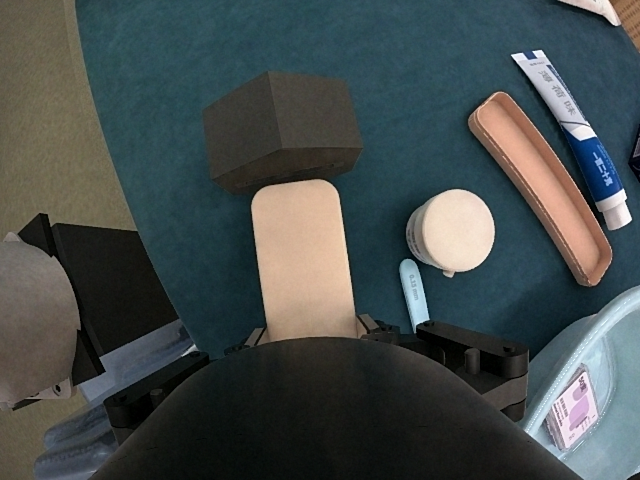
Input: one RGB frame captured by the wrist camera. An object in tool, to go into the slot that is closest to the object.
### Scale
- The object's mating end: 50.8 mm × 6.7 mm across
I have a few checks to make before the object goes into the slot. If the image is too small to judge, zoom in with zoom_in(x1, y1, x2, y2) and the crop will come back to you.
zoom_in(130, 110, 420, 400)
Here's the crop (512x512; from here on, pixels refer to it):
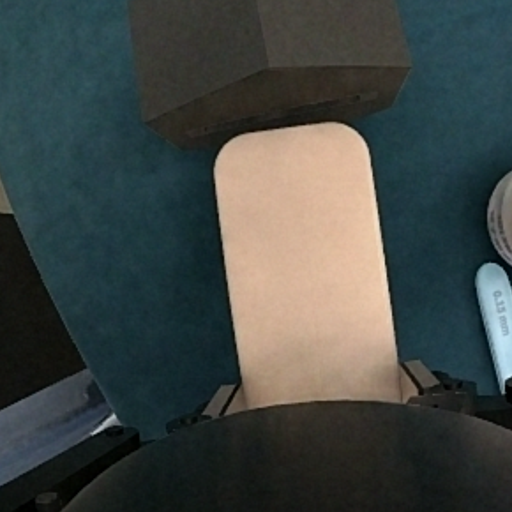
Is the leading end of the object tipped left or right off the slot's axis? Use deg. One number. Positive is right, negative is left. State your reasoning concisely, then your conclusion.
Leading end at (286, 128)
50 mm back along its center line: (307, 281)
If it were straight, that would be at (318, 279)
The difference has a component of 11.3 px left
At about 3.13 px/mm, that's 11.3 / 3.13 = 3.6 mm
Its back end leans asin(3.6 / 50) = 4° that way, so its leading end points right
Answer: +4
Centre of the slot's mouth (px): (282, 113)
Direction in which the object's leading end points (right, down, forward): [-0.14, -0.99, 0.05]
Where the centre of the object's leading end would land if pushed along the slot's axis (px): (283, 111)
